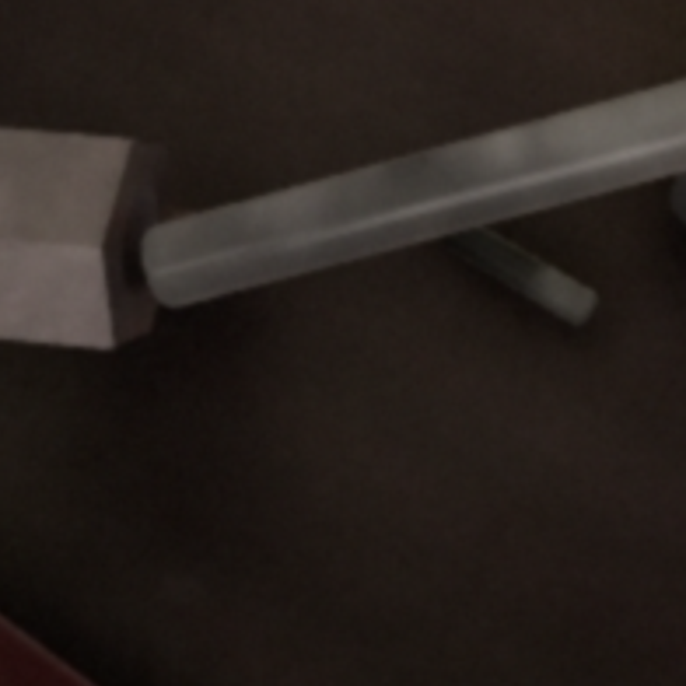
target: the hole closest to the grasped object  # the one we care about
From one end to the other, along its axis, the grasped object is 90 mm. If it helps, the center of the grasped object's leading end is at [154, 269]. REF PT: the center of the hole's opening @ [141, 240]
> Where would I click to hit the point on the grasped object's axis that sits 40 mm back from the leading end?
[663, 131]

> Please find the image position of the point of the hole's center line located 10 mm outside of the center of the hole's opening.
[266, 252]

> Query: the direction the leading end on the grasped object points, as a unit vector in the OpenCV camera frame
[-0.96, 0.26, 0.09]

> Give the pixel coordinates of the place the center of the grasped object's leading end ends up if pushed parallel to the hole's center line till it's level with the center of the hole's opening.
[132, 267]

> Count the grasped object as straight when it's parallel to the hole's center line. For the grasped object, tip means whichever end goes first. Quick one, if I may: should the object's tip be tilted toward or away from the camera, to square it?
Toward

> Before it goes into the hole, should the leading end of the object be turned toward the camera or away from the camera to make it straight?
toward

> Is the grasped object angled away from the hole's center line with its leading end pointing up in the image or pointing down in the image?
Down

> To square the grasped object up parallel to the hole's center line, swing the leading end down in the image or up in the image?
Up

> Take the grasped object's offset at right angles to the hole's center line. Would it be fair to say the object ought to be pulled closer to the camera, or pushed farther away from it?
pushed

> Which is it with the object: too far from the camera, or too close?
Too close to the camera, 2 mm.
